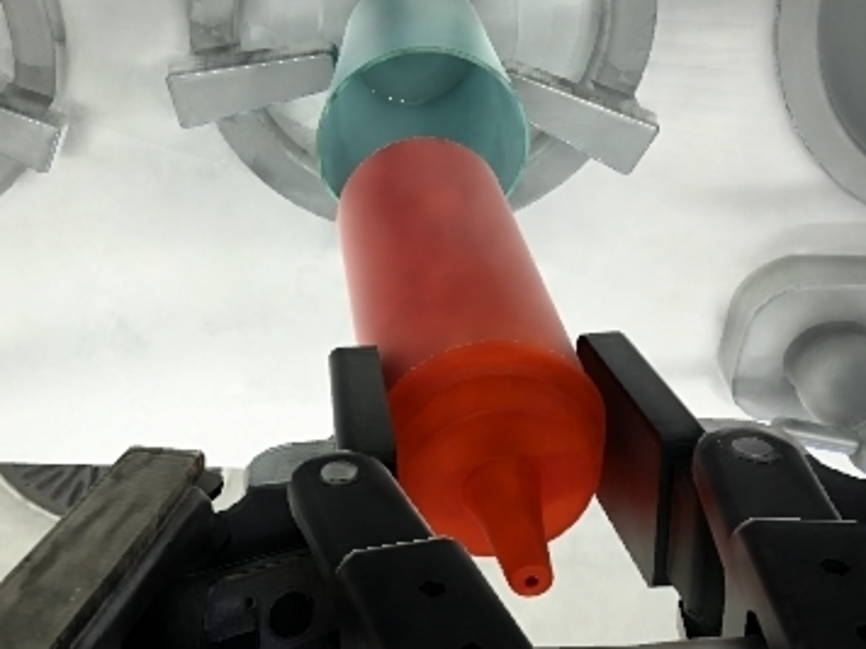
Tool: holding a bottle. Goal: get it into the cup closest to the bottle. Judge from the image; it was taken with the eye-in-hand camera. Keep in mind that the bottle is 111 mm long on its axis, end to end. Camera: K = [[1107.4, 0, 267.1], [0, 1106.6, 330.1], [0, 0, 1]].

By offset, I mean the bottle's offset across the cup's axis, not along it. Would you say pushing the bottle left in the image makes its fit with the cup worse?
Yes

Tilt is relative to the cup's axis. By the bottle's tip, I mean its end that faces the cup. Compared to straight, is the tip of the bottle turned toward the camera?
No

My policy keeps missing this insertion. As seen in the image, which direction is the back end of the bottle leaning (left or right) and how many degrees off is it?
Right, 5 degrees

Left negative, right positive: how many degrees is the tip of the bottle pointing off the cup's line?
-5°
